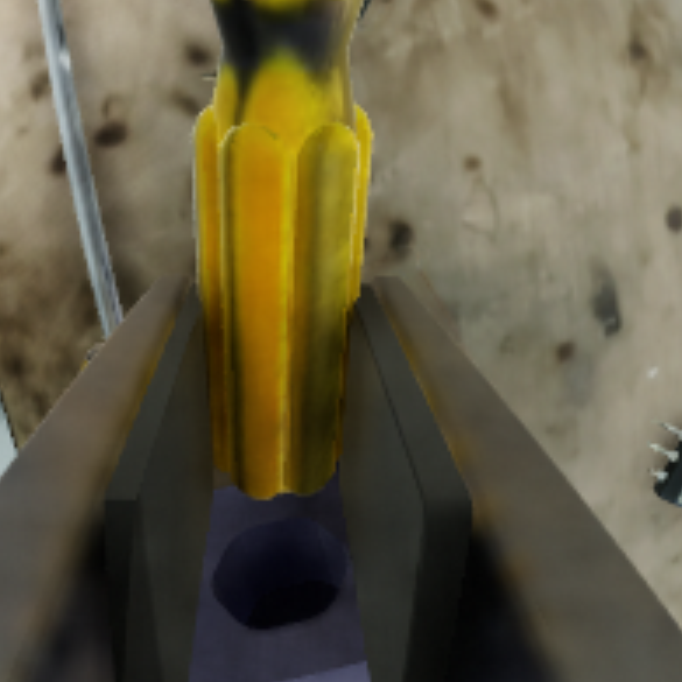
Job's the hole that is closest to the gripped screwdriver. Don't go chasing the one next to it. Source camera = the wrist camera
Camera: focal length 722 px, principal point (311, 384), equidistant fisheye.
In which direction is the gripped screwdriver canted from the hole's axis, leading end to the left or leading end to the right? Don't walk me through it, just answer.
left
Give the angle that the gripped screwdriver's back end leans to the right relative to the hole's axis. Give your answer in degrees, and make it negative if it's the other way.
13
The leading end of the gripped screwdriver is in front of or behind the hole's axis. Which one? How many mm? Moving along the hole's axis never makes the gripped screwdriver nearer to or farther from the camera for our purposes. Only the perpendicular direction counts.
9.4 mm behind
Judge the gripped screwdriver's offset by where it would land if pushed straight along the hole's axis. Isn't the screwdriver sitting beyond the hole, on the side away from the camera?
Yes
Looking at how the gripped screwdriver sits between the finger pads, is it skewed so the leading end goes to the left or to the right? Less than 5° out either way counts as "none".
none
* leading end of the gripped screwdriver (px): (276, 464)
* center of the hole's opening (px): (279, 570)
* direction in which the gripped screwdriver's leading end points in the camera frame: [-0.04, 0.79, 0.61]
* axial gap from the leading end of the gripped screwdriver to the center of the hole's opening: 10.8 mm
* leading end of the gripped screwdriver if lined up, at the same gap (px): (260, 520)
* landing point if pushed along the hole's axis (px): (292, 515)
